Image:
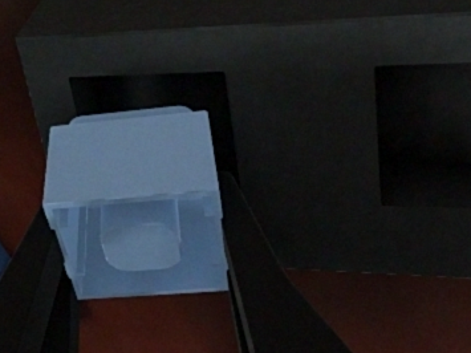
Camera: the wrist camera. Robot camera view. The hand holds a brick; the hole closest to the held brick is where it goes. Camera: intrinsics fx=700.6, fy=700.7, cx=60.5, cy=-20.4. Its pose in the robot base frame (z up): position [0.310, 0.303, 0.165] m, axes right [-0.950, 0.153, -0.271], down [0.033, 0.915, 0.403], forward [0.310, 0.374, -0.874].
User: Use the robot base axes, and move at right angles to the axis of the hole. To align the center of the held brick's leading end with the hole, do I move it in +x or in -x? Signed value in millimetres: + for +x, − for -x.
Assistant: -3.1
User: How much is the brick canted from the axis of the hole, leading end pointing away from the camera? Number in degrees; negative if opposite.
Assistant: -8.8
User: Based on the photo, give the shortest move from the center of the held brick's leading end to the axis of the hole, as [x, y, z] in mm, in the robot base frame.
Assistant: [-3.1, 0.1, 0.0]
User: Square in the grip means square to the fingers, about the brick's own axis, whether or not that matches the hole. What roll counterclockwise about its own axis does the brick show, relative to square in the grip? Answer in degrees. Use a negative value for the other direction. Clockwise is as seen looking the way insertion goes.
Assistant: 1.0
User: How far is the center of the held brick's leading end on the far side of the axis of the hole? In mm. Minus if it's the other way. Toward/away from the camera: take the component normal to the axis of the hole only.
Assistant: 0.9
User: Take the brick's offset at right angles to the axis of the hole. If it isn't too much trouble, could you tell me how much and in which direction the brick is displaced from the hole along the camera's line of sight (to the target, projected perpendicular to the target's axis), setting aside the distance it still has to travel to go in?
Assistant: 0.9 mm away from the camera
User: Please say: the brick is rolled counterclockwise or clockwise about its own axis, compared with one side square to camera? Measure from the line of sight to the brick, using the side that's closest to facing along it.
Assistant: counterclockwise
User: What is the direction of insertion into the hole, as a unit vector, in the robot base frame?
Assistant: [0.00, 0.00, -1.00]
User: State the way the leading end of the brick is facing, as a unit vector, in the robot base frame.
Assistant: [0.17, -0.21, -0.96]
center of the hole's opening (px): (155, 140)
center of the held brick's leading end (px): (138, 151)
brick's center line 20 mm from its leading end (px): (140, 231)
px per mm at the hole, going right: 4.6
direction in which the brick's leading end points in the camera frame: [0.06, -0.58, 0.81]
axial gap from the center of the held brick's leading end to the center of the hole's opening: 4.6 mm
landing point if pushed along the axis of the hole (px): (141, 139)
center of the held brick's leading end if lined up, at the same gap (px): (152, 152)
